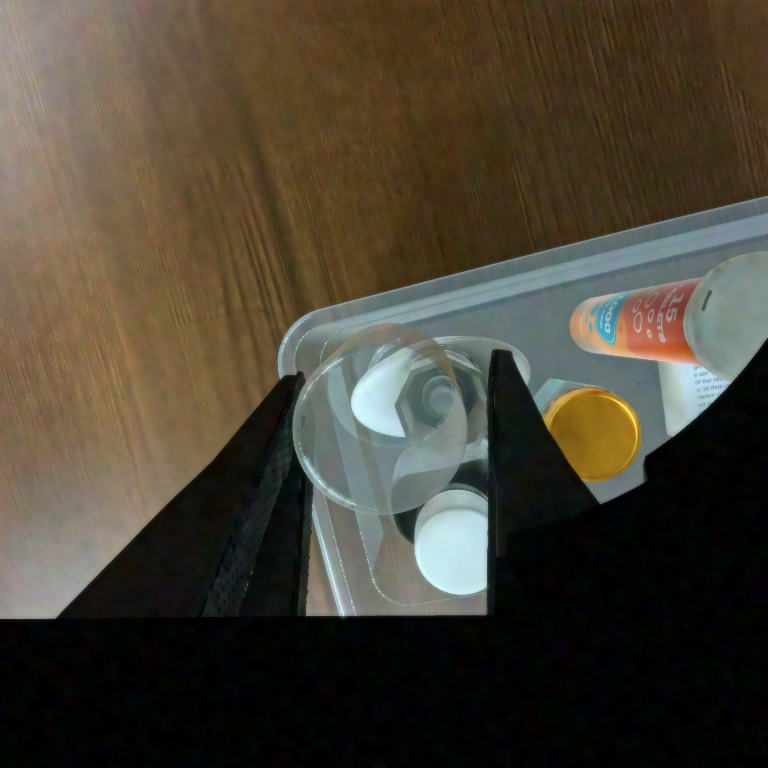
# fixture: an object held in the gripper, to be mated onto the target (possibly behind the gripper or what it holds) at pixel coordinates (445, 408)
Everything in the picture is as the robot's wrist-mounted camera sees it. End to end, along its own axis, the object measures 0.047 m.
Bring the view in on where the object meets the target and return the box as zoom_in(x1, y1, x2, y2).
zoom_in(230, 280, 540, 590)
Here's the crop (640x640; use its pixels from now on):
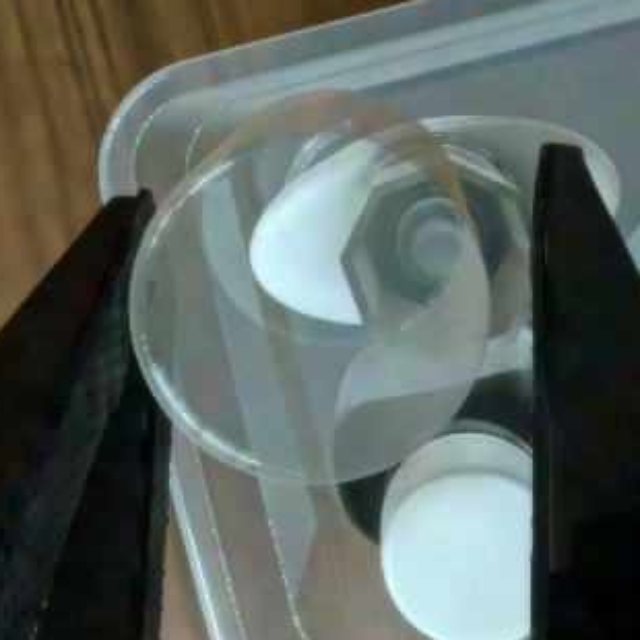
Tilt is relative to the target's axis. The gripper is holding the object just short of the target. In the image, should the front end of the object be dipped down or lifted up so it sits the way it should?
down
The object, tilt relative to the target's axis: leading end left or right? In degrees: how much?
left, 1°
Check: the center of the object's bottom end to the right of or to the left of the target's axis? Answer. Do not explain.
left
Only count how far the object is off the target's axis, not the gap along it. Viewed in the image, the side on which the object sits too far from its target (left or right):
Left
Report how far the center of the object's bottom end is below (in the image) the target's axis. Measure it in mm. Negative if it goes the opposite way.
-6
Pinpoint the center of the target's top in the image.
(444, 264)
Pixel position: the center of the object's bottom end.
(332, 220)
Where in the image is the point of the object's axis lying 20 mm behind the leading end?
(323, 252)
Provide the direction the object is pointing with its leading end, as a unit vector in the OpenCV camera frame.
[0.06, -0.16, 0.99]
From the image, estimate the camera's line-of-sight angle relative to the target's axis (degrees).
8°
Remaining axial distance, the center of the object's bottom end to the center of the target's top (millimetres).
Can't tell exactly from nearly end-on: roughly 0 to 13 mm. A side view would settle it.
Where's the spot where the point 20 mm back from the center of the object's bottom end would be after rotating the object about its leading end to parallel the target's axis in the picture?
(321, 239)
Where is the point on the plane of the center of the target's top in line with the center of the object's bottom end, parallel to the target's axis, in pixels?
(334, 216)
